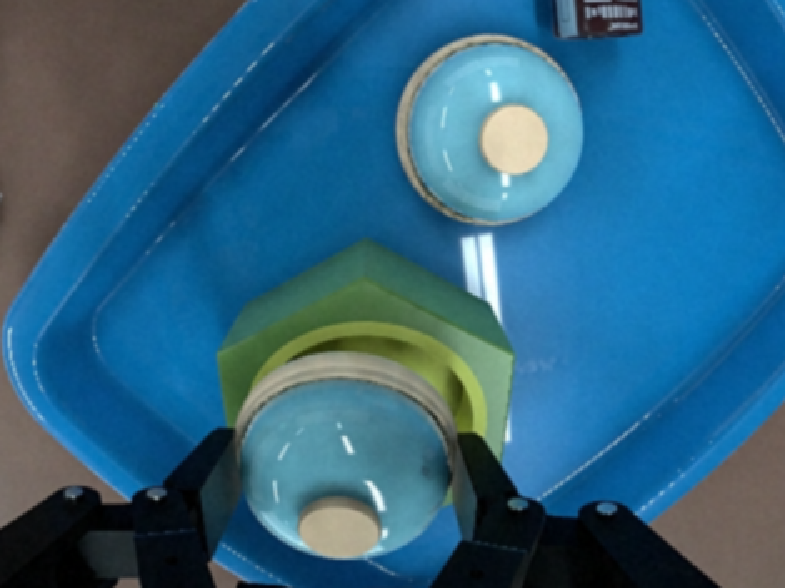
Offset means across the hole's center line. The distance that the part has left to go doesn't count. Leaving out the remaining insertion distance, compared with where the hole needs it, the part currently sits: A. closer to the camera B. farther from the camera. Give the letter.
A

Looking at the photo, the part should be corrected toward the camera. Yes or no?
No

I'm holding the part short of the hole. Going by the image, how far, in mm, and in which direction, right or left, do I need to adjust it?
5.8 mm, right

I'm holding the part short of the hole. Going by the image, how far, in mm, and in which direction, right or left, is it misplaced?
5.8 mm, left

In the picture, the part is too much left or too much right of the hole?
Too much left
